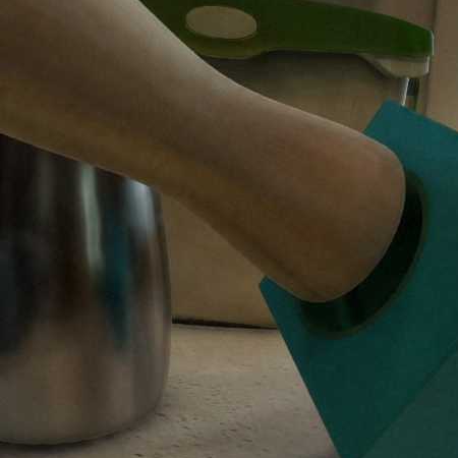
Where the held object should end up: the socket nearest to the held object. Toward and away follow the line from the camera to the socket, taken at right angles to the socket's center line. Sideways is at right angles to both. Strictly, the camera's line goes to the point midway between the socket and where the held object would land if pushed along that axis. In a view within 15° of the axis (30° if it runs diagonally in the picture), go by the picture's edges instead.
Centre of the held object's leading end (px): (346, 227)
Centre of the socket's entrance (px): (353, 250)
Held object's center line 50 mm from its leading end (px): (175, 126)
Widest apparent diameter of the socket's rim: 175 px
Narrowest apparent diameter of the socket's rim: 100 px
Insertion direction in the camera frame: [0.74, 0.34, 0.57]
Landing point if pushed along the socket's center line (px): (357, 234)
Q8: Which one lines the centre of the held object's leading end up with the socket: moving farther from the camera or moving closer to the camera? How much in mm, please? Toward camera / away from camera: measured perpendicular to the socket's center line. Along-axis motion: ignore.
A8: Closer, 2.3 mm
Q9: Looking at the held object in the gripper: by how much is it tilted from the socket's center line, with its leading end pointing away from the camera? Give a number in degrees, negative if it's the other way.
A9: 0
